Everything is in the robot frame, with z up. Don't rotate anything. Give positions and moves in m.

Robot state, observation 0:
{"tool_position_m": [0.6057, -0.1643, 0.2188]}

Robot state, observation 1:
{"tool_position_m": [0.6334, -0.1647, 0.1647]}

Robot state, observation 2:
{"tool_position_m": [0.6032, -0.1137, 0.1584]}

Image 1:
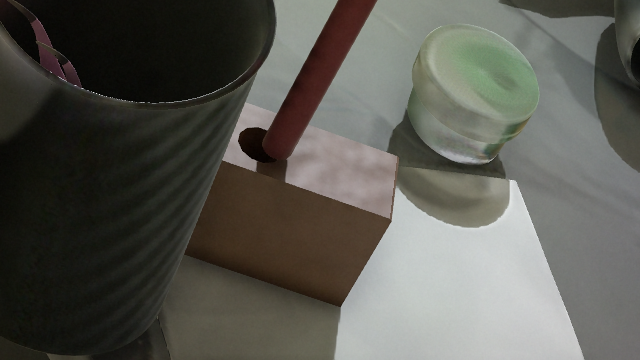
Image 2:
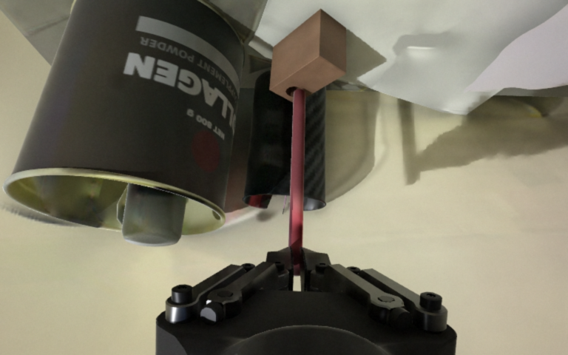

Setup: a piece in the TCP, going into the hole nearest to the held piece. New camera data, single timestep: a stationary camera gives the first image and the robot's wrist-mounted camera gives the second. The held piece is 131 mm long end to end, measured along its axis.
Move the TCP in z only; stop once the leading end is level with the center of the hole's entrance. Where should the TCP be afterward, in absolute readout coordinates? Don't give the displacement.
[0.6032, -0.1137, 0.1572]
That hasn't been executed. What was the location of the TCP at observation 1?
[0.6334, -0.1647, 0.1647]
